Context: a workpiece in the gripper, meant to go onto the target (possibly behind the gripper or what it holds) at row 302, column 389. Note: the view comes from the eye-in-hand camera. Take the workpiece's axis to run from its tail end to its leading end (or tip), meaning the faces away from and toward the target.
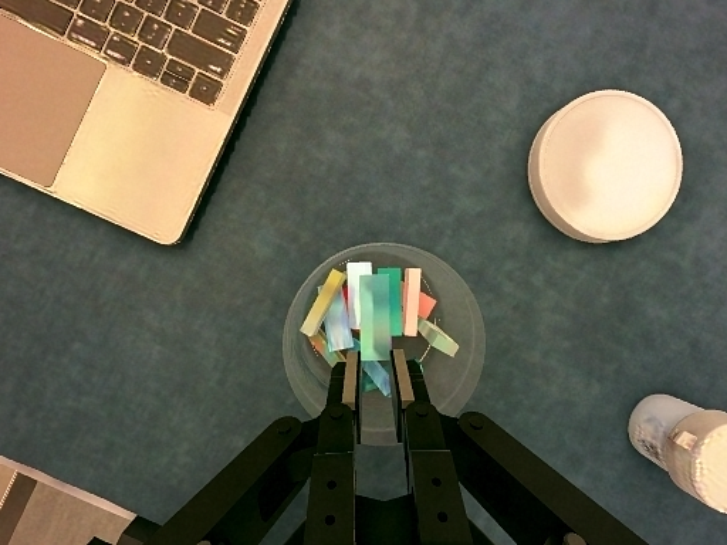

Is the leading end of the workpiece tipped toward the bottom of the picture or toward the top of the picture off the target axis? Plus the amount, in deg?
Hard to tell from this view: probably between 3° up and 26° down. I'd look again from closer, or from another side.
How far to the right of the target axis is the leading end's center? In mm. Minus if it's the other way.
-12.5
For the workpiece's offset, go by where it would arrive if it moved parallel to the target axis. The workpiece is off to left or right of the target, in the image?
Left
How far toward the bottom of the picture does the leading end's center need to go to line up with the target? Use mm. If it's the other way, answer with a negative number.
-3.5
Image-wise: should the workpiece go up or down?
Up
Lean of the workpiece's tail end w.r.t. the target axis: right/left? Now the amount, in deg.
Can't tell exactly from this view: probably between 16° left and 12° right. I'd look again from closer, or from another side.
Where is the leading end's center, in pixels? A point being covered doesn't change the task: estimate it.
x=374, y=315
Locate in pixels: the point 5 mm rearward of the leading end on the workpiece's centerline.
x=374, y=316
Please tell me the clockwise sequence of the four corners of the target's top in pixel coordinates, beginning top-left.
x=377, y=268, x=401, y=267, x=402, y=335, x=378, y=336
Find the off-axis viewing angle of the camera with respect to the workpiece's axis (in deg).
7°
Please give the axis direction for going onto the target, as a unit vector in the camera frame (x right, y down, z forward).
[-0.05, -0.01, 1.00]
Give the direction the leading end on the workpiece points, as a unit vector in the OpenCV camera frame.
[-0.03, 0.03, 1.00]
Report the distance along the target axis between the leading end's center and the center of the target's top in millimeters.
Unclear when looking along the axis: probably 25 to 46 mm. A look from the side would help.
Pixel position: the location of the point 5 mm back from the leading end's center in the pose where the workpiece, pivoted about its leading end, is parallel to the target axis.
x=375, y=317
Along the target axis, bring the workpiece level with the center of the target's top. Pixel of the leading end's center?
x=369, y=307
